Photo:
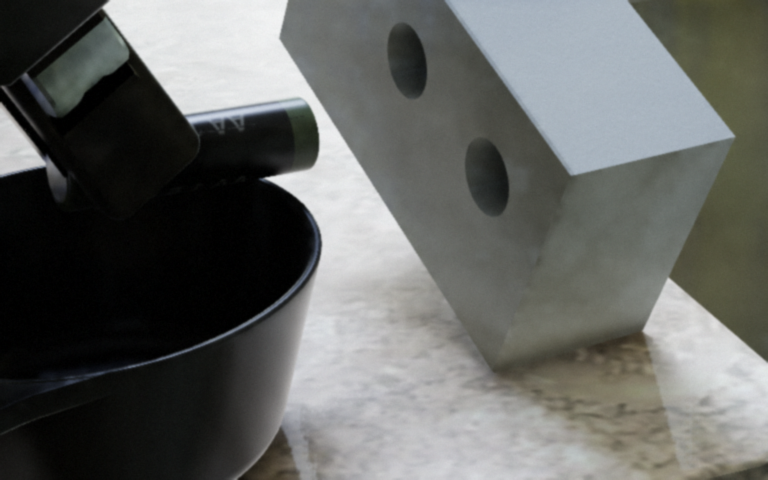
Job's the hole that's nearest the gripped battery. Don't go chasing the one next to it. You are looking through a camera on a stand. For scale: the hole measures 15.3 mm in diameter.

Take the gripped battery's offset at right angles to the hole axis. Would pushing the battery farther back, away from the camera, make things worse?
No
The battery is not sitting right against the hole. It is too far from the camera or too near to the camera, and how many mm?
Too near to the camera, by 2.0 mm.
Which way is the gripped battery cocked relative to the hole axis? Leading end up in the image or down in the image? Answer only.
Down
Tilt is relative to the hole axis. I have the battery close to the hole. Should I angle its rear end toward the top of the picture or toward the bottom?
Bottom
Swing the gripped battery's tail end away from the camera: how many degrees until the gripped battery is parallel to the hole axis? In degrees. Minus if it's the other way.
0
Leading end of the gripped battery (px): (309, 131)
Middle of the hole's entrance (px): (406, 61)
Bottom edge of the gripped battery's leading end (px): (315, 168)
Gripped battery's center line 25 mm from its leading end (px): (187, 152)
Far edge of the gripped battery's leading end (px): (294, 134)
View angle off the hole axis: 61°
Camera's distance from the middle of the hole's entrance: 38.9 cm
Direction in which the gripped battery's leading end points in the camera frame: [0.88, -0.17, 0.45]
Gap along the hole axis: 24.8 mm
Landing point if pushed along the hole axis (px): (421, 108)
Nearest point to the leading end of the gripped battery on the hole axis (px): (294, 83)
